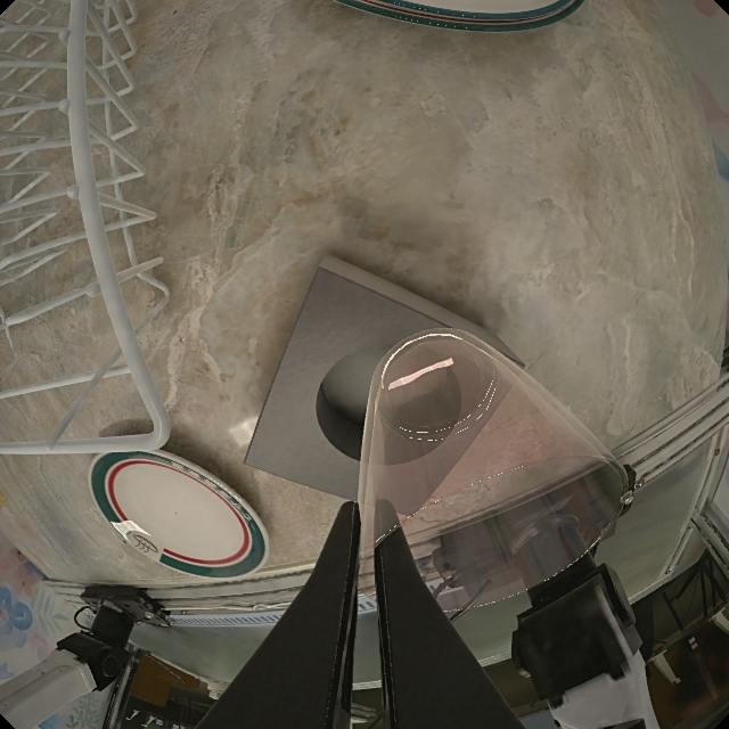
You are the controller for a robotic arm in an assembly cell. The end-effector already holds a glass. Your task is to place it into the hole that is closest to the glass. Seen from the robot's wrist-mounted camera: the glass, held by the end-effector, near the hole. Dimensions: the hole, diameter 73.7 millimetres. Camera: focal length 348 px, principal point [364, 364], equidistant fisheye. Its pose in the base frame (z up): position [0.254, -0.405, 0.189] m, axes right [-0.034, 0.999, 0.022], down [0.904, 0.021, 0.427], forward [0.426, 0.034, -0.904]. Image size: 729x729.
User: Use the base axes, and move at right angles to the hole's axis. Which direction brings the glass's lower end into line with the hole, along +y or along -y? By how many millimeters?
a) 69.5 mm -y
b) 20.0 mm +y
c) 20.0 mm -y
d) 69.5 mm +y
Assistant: c
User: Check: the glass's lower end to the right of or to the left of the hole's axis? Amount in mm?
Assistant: 24.2 mm right
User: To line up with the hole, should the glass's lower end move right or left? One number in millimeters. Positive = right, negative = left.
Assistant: -24.2
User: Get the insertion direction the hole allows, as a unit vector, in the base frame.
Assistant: [0.00, 0.00, -1.00]
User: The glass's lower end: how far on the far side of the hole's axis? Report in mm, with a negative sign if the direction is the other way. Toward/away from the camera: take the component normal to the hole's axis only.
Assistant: -9.1
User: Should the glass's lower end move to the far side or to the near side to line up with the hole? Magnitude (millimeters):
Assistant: 9.1 mm to the far side
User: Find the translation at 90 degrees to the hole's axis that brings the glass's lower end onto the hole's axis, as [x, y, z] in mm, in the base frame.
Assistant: [16.4, -20.0, 0.0]
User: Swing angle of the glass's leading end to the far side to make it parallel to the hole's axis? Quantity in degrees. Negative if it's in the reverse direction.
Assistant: +5
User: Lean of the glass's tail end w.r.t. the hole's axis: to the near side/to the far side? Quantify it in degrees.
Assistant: 5 degrees to the far side
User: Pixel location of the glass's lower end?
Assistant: [434, 386]
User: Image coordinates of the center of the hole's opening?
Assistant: [389, 410]
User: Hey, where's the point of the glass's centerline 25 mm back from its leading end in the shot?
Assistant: [448, 419]
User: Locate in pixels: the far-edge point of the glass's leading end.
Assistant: [444, 431]
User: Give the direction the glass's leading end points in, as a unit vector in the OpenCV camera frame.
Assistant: [-0.07, -0.49, 0.87]
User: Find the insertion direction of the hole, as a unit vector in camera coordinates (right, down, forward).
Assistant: [-0.02, -0.43, 0.90]
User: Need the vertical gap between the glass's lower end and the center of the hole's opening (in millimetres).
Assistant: 4.5
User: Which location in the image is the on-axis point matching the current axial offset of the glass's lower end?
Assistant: [390, 415]
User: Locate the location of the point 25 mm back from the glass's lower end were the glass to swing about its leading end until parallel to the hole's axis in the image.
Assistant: [446, 415]
